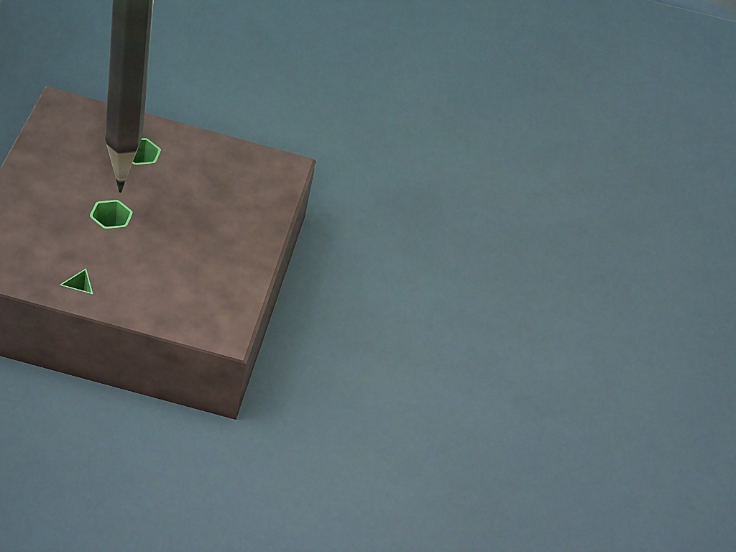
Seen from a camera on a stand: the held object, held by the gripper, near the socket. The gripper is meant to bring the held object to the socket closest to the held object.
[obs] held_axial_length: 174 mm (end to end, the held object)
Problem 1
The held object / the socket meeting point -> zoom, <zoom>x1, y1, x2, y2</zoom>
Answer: <zoom>20, 90, 230, 300</zoom>
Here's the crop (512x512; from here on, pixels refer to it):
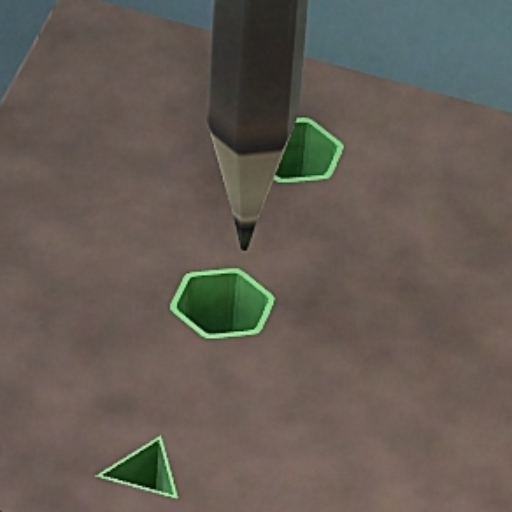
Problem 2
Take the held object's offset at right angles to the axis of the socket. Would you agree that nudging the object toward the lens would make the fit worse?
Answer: Yes
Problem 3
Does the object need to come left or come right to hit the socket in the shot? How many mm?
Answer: Left, 1 mm
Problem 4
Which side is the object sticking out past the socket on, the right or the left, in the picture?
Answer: right
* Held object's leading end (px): (244,248)
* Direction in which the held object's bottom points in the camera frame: [-0.16, 0.66, 0.73]
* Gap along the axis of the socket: 8 mm
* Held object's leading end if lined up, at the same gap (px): (227,237)
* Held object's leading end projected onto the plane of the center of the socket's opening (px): (239,313)
